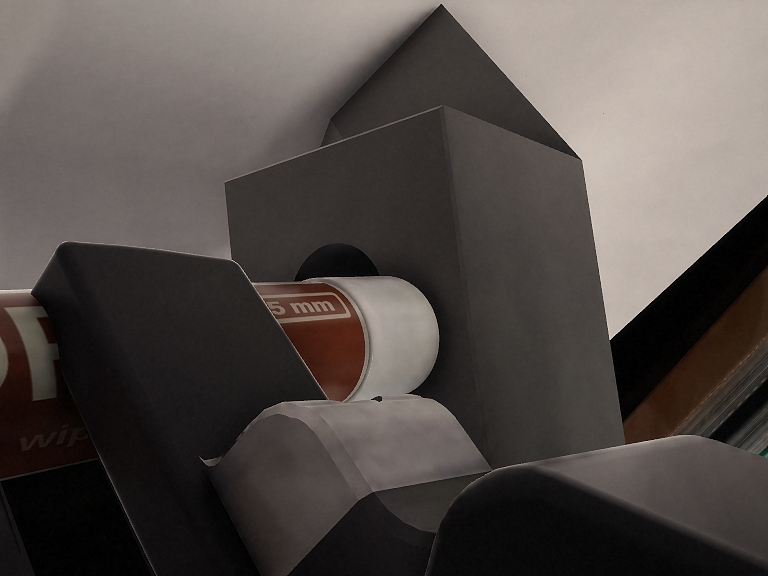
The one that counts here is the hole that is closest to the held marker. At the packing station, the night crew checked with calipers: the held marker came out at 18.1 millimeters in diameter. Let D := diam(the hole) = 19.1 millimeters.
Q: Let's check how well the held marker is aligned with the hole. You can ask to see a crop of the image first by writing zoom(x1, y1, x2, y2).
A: zoom(270, 130, 630, 490)
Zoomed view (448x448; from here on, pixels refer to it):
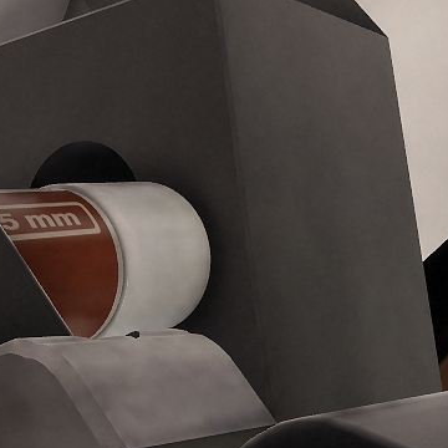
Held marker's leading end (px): [147, 256]
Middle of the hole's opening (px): [81, 215]
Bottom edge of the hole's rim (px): [79, 290]
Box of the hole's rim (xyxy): [25, 140, 141, 290]
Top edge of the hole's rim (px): [83, 140]
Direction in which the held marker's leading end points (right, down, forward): [0.56, -0.02, 0.82]
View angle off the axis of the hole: 39°
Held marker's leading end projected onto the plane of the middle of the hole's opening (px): [152, 256]
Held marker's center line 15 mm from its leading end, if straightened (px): [68, 256]

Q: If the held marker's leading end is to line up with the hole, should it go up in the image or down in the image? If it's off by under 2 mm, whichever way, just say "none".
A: Up

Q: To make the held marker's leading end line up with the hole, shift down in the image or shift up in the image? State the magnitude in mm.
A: Up, 4.9 mm

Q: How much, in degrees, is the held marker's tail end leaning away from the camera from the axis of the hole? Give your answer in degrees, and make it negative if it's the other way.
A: -1

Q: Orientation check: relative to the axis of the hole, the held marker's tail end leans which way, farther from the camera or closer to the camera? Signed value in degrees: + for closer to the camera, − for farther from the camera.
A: +1

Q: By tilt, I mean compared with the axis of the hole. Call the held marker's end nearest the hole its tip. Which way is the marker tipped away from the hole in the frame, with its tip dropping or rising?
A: rising

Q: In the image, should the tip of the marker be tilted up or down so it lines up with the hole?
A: down

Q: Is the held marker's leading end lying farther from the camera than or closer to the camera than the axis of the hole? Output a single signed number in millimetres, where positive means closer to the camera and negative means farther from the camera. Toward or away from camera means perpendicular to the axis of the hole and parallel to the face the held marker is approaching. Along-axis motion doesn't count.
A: +11.3

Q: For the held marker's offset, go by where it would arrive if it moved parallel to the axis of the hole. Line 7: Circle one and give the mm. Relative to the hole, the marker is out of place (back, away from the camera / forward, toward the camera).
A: Forward, toward the camera, 11.3 mm
